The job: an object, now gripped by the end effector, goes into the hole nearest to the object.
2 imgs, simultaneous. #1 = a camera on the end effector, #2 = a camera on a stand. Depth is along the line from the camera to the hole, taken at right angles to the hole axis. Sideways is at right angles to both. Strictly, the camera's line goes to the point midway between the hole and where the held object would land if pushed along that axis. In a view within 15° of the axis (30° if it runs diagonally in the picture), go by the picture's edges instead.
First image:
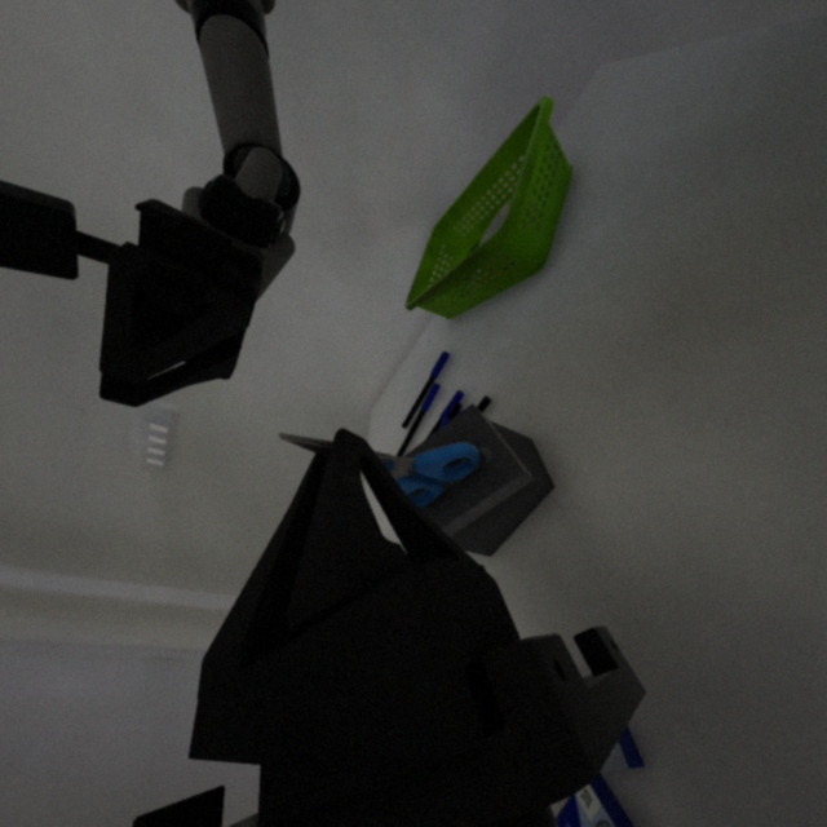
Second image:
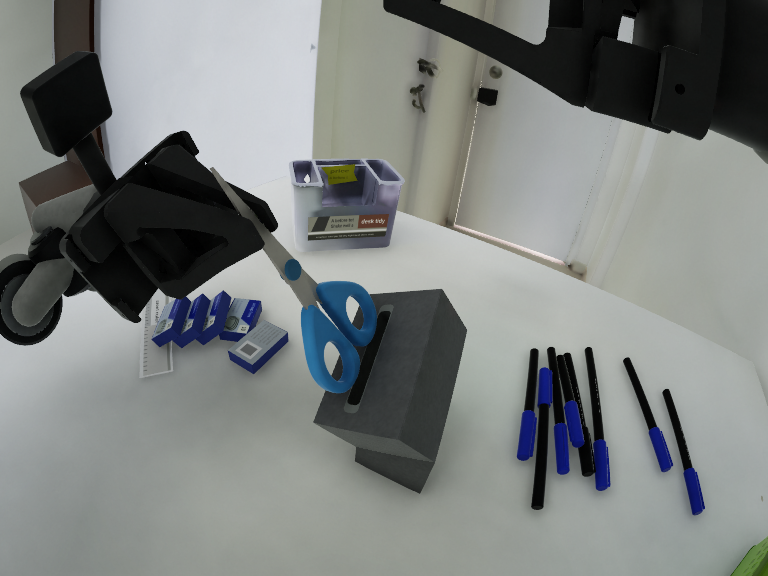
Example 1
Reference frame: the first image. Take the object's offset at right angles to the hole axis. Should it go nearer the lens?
No
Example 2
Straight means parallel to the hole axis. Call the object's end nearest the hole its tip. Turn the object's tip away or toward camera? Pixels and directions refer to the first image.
away
